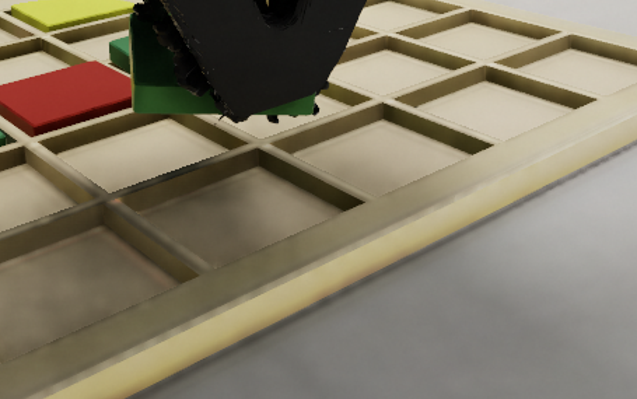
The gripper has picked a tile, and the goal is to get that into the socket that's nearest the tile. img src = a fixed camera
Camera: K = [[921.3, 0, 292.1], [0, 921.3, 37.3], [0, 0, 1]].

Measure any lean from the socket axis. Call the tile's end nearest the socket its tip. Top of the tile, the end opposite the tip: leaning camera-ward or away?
Camera-ward
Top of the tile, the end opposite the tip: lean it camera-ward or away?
Away
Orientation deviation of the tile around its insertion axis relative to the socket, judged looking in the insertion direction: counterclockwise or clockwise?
clockwise
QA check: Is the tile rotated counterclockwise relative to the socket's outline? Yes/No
No
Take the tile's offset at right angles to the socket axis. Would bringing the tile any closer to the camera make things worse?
No
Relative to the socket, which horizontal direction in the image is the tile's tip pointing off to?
Left
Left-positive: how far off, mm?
2.4 mm
